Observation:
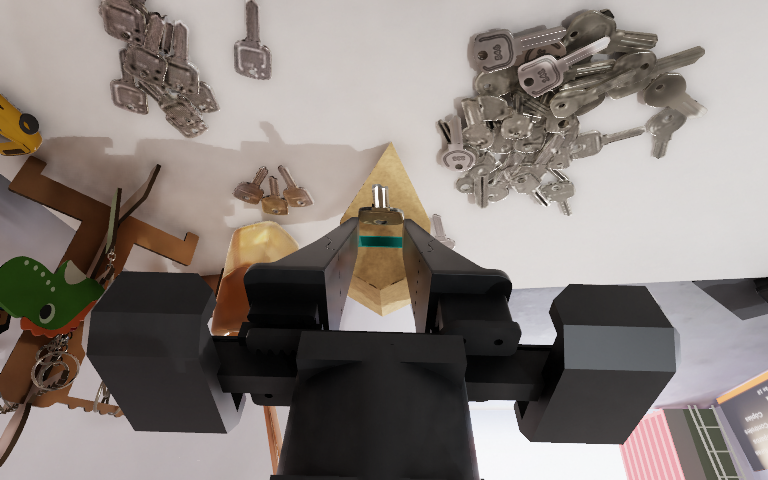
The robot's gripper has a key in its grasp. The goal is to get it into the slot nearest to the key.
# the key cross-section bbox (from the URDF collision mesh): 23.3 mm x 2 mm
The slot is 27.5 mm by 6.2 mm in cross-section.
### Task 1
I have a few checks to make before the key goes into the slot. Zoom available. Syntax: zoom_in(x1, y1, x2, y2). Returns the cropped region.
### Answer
zoom_in(290, 100, 470, 280)
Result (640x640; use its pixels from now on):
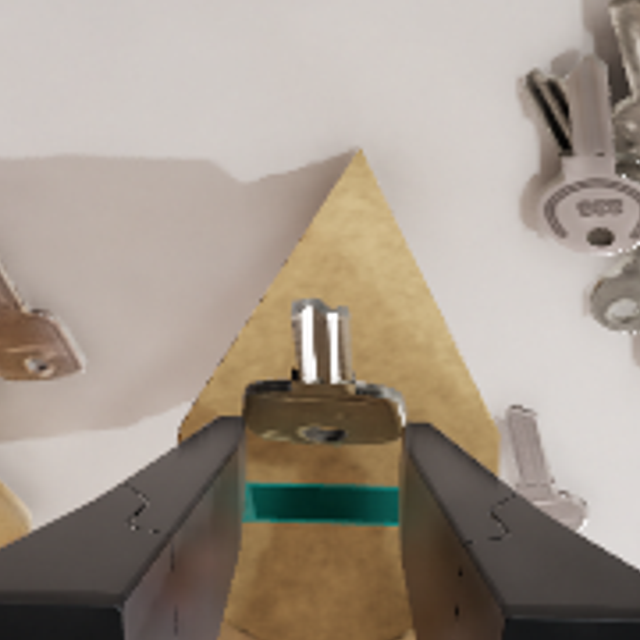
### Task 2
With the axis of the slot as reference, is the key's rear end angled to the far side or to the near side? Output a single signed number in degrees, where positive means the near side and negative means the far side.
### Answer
16
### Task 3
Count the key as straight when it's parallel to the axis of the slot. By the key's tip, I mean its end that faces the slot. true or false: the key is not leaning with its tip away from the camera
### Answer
false
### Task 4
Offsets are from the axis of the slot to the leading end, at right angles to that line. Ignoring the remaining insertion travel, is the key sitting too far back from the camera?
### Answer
No.
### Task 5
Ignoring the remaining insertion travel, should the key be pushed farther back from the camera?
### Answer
Yes.
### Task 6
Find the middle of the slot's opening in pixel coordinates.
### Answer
(332, 504)
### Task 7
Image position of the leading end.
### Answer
(326, 440)
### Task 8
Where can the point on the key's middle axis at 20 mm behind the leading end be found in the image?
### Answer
(321, 390)
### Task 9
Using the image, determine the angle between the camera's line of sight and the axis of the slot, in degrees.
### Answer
34
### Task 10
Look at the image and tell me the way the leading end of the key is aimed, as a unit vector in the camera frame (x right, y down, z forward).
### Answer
[0.02, 0.31, 0.95]
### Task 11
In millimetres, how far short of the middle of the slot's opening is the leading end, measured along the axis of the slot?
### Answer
20 mm
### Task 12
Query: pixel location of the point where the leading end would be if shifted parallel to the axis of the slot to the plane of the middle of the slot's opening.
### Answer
(332, 515)
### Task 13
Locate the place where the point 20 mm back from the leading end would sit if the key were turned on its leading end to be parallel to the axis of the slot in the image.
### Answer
(319, 353)
